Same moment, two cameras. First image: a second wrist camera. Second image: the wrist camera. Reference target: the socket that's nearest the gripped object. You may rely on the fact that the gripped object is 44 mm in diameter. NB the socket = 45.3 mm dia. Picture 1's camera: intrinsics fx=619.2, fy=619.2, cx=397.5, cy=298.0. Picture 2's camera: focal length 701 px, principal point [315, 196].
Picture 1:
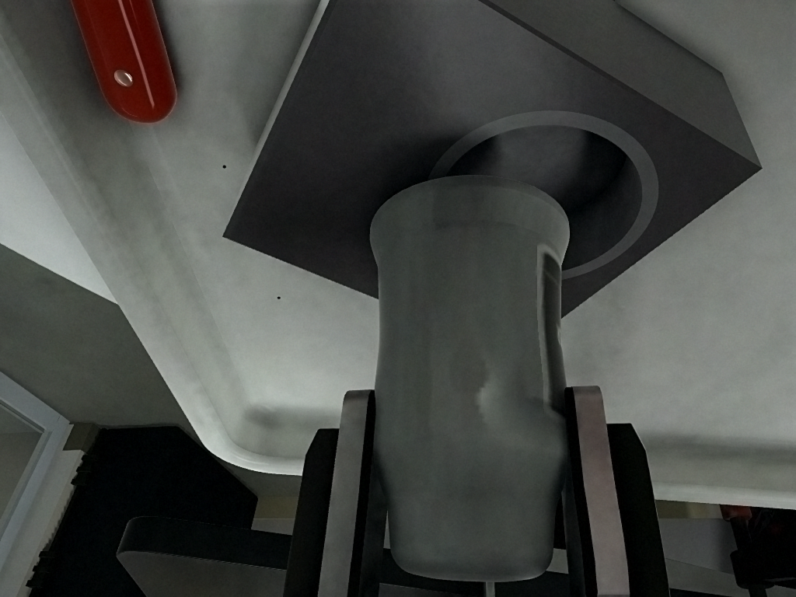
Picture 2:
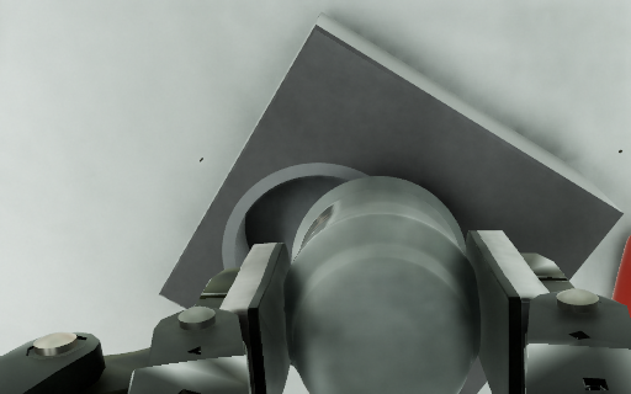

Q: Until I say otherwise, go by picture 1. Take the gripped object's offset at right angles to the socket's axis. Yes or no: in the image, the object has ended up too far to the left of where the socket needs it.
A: Yes

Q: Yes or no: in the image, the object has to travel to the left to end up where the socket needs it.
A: No

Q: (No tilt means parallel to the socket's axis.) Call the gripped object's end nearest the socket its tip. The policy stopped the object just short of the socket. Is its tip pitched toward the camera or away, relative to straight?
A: Its tip is pitched toward the camera.

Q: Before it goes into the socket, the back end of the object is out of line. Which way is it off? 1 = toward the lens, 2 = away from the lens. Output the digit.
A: 2
